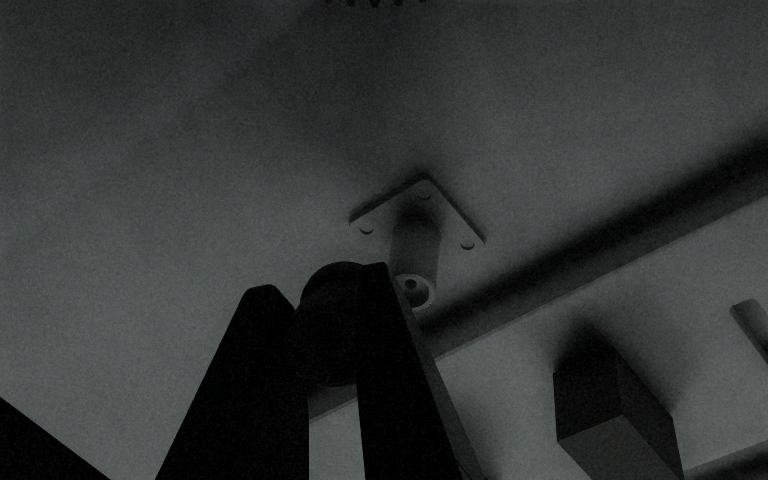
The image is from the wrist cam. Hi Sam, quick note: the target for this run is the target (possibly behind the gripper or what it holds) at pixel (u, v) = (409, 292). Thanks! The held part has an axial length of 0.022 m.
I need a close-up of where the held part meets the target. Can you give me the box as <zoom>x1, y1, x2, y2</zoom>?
<zoom>200, 200, 480, 480</zoom>
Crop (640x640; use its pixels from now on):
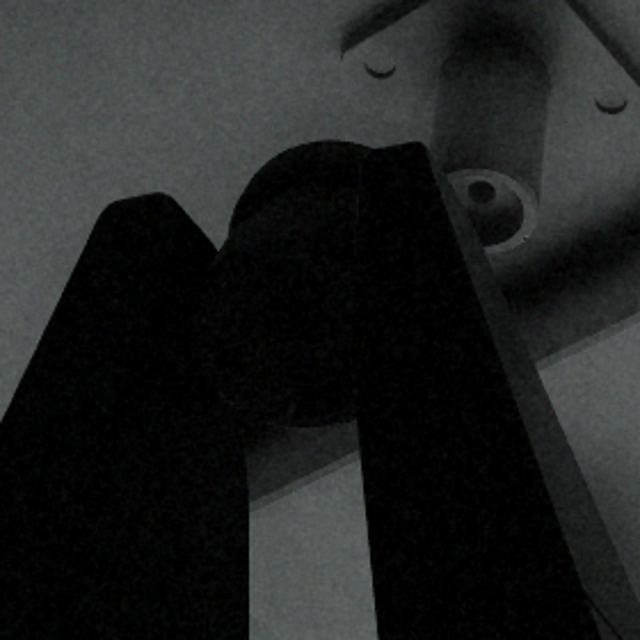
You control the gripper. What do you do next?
Swing the held part's back end 6° to the right and 14° away from the viewer, pivoting on its leading end. Shift the held part 9.1 mm to the right and 2.1 mm toward the viewer. Then guide it straight on.
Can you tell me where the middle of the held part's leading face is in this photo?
(341, 235)
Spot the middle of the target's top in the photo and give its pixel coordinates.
(478, 212)
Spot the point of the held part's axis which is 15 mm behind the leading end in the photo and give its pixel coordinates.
(293, 339)
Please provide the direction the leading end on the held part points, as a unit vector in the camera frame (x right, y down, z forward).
[0.17, -0.37, 0.92]
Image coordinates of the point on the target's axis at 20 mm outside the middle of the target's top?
(451, 419)
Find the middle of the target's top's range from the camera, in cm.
14.4 cm
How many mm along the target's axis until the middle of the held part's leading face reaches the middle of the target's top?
2.4 mm
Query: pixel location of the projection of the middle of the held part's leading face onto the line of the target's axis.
(475, 234)
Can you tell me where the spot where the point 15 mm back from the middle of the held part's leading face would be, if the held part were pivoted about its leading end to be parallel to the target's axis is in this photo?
(309, 389)
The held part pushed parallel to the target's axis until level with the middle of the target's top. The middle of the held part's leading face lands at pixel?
(345, 213)
